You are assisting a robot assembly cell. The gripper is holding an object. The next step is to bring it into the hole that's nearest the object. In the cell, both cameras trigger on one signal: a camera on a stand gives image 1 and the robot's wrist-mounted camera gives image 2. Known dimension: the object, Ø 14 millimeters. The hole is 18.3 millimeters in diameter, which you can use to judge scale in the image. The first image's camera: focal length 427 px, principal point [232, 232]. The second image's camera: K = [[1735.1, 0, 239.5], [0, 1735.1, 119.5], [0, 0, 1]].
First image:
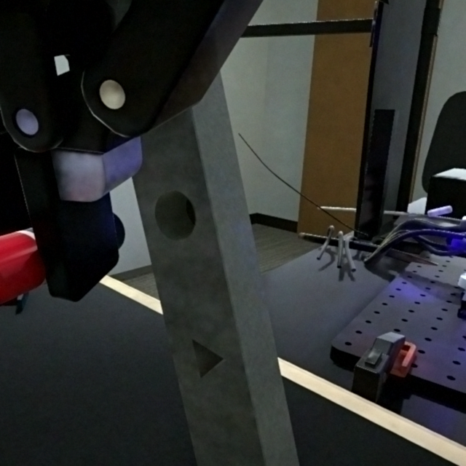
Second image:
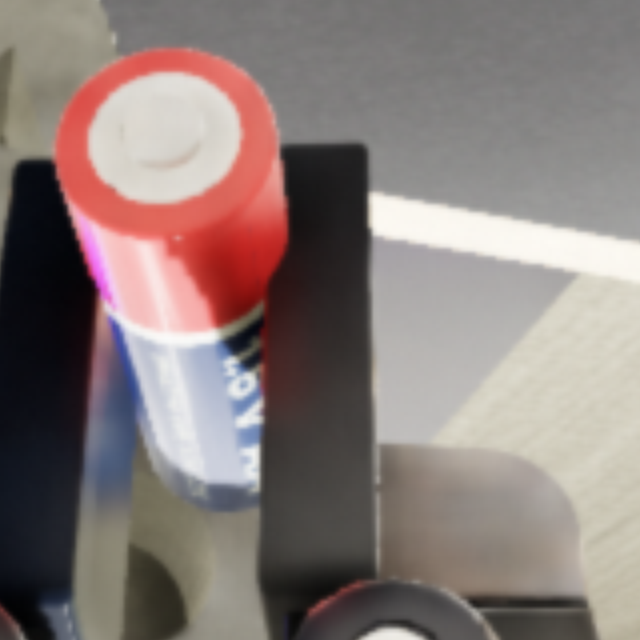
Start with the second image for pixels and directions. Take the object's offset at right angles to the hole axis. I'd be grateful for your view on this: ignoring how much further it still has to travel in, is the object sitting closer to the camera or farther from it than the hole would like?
farther

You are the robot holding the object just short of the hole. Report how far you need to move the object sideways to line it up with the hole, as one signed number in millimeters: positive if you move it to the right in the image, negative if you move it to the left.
-5.4 mm

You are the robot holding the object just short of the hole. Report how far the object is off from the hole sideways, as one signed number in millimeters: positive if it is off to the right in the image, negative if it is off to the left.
+5.4 mm

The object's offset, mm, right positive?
5.4 mm

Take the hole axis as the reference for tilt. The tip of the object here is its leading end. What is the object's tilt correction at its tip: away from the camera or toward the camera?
The tip needs 6° toward the camera.

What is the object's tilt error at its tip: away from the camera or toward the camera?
The tip is off by 6° away from the camera.

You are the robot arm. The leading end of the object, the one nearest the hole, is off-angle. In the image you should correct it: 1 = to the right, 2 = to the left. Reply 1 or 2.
2

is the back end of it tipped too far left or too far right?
left

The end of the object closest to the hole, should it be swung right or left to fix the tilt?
It should be swung left.
